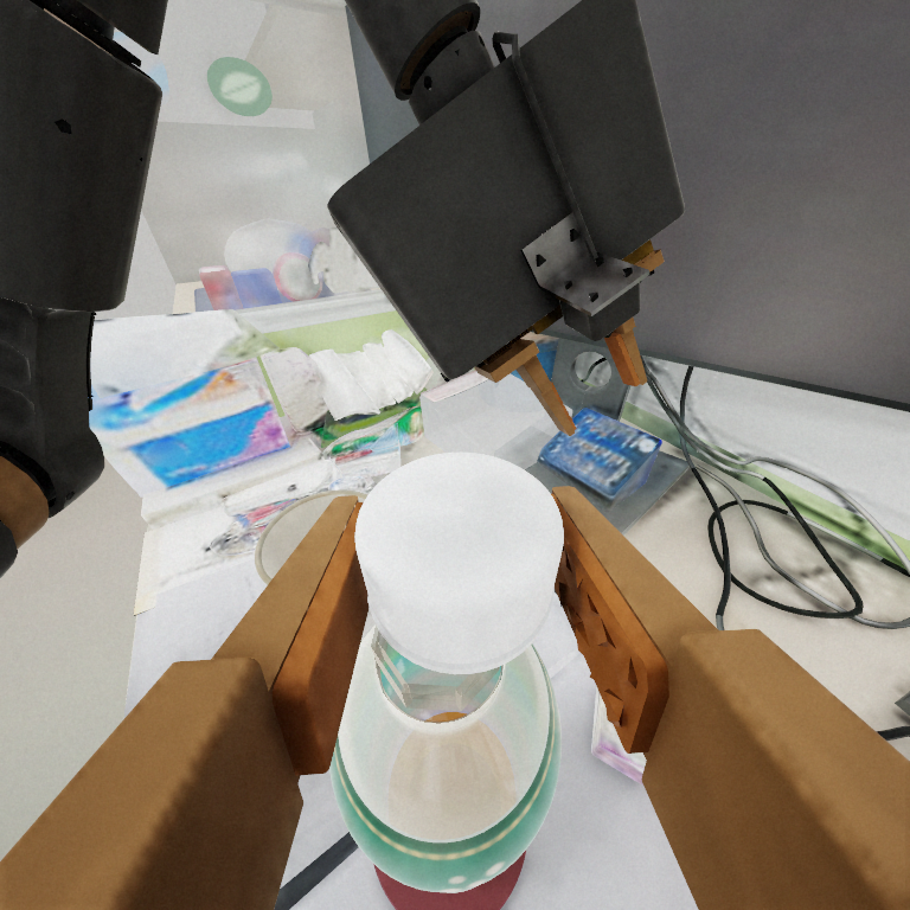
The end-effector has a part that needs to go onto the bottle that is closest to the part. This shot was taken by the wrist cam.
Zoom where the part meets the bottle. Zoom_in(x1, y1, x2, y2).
zoom_in(320, 490, 610, 780)
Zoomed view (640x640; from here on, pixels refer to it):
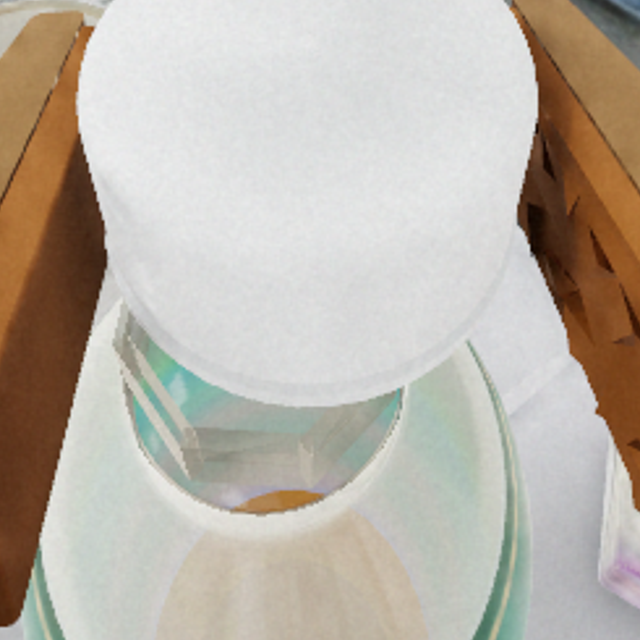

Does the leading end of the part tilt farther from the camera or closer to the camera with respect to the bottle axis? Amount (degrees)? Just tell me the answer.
0 degrees

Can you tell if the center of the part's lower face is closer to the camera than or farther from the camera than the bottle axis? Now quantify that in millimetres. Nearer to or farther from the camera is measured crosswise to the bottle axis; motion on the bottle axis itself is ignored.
Farther, 1 mm

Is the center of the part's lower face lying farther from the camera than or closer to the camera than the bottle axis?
Farther
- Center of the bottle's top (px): [260, 292]
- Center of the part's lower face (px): [308, 188]
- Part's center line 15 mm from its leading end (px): [306, 55]
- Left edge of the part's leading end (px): [108, 201]
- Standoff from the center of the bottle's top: 13 mm
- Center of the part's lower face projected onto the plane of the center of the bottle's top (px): [309, 273]
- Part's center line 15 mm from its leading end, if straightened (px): [308, 55]
